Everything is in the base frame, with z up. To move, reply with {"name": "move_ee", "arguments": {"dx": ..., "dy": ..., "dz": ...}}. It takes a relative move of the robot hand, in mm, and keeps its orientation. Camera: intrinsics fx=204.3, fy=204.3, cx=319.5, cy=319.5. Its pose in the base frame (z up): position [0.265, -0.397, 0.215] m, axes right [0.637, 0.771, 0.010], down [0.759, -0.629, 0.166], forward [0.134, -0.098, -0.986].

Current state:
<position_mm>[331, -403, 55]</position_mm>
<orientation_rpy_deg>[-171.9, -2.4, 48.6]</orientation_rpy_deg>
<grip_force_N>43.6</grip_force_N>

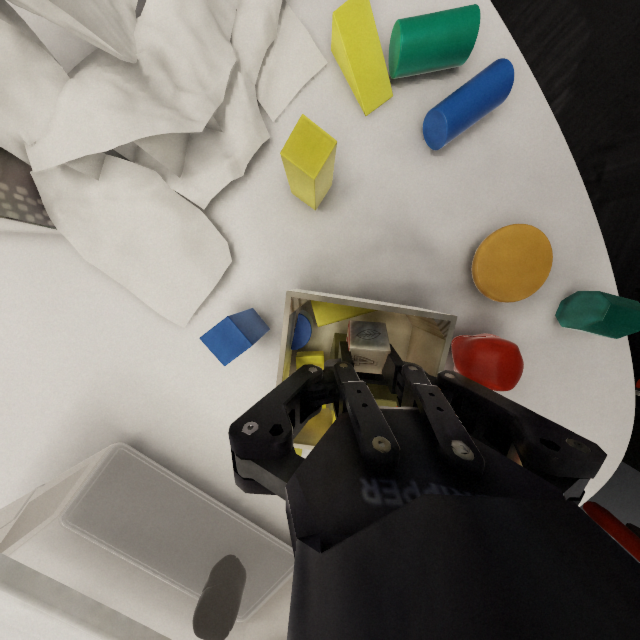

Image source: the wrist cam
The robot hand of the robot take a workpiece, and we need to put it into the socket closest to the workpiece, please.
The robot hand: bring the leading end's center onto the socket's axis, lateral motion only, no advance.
{"name": "move_ee", "arguments": {"dx": 0, "dy": 0, "dz": 0}}
